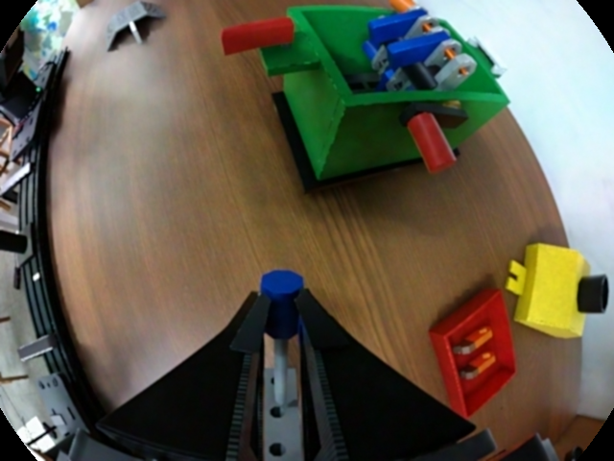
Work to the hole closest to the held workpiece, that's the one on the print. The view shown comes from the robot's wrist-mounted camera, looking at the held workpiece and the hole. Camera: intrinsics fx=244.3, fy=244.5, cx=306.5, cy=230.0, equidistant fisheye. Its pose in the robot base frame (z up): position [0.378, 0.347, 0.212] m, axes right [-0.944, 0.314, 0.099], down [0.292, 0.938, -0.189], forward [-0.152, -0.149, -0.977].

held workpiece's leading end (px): [280, 403]
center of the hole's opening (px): [277, 412]
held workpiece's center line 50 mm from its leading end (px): [280, 354]
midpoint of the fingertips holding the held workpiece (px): [281, 299]
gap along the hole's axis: 4.7 mm
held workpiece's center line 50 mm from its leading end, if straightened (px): [280, 346]
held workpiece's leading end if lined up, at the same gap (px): [277, 408]
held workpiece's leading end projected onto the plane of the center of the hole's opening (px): [280, 407]

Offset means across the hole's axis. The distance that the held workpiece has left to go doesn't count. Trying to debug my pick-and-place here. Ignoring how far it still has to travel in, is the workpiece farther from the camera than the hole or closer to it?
Farther

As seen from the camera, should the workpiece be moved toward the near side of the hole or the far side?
near

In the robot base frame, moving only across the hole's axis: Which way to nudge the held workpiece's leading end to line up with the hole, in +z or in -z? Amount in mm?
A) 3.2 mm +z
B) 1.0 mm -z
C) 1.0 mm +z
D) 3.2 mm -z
A

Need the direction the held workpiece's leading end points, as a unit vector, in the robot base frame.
[0.29, 0.80, -0.52]

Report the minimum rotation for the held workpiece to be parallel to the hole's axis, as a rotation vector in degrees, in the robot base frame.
[6, -2, 0]

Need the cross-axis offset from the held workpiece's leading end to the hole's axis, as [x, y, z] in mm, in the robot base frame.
[2.6, 0.7, 3.2]

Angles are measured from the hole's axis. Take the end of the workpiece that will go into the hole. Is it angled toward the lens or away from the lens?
Away from the lens
